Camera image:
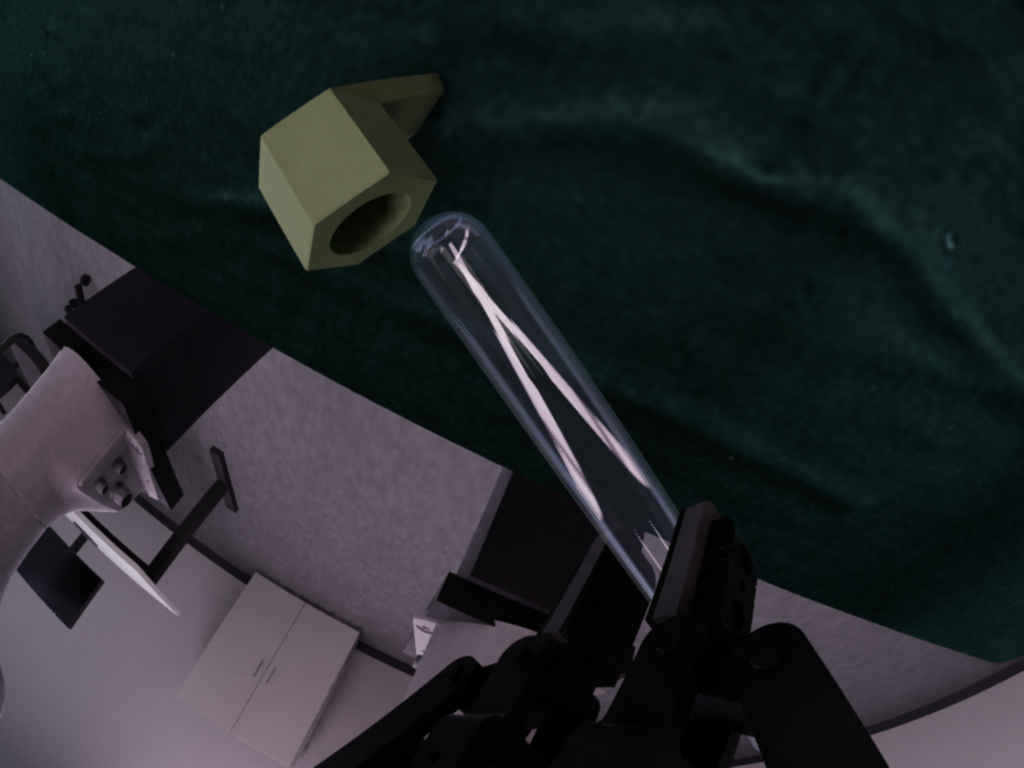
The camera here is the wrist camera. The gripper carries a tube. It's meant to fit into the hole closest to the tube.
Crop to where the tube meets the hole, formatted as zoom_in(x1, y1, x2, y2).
zoom_in(170, 20, 680, 530)
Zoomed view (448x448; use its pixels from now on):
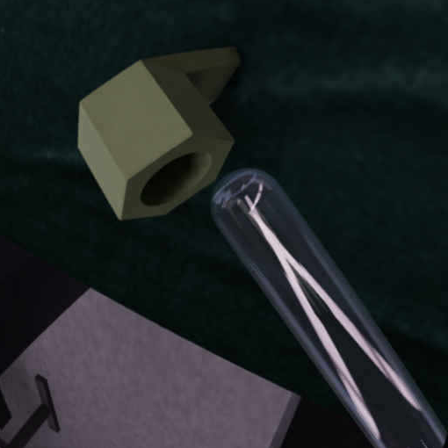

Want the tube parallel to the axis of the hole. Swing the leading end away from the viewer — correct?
yes

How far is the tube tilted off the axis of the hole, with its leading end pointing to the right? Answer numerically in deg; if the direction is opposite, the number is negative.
-1

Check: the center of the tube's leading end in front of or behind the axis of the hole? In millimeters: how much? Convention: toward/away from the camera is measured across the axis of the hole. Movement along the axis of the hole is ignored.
in front, 7.0 mm

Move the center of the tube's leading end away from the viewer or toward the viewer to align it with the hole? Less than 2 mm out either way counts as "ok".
away

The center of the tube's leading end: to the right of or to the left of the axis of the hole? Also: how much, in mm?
right, 11.7 mm
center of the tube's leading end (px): (227, 176)
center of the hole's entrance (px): (176, 179)
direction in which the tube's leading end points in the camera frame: [-0.57, -0.81, -0.08]
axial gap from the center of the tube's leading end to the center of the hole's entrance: 10.8 mm
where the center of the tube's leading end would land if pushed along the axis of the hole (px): (206, 146)
